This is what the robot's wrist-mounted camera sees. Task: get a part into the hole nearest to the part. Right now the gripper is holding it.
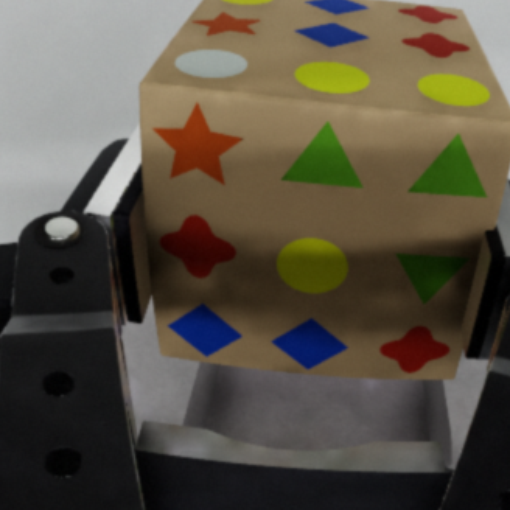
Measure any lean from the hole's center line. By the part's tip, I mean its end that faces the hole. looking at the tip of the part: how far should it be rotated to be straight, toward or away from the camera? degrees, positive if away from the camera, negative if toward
-5°
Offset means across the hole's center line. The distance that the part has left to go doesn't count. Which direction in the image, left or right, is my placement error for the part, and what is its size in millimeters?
Left, 2 mm
